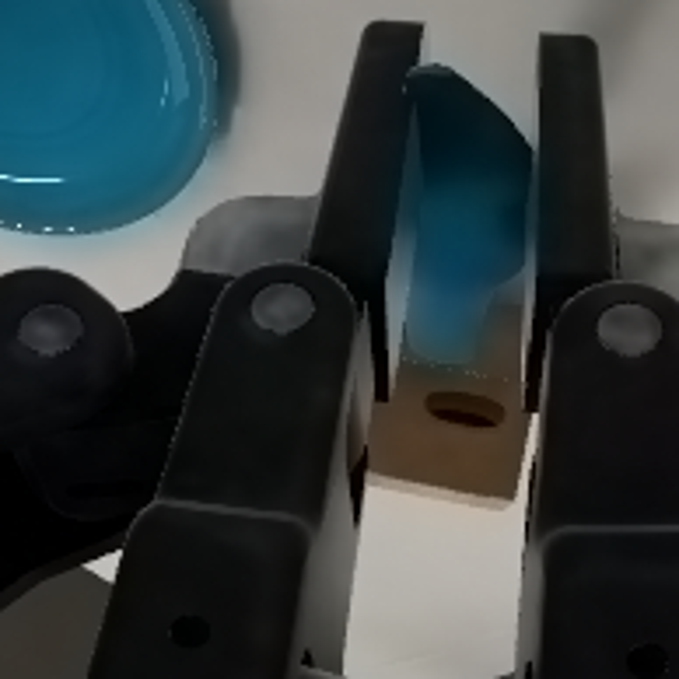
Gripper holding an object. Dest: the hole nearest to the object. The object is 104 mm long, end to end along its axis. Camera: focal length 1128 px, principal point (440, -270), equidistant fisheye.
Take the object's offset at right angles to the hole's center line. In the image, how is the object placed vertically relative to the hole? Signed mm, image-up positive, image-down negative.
+9.2 mm
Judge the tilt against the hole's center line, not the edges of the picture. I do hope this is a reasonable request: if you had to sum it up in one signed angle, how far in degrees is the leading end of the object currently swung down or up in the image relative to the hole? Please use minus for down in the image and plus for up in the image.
-5.0°
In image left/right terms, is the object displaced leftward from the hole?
Yes
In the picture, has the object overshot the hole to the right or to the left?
It has overshot to the left.
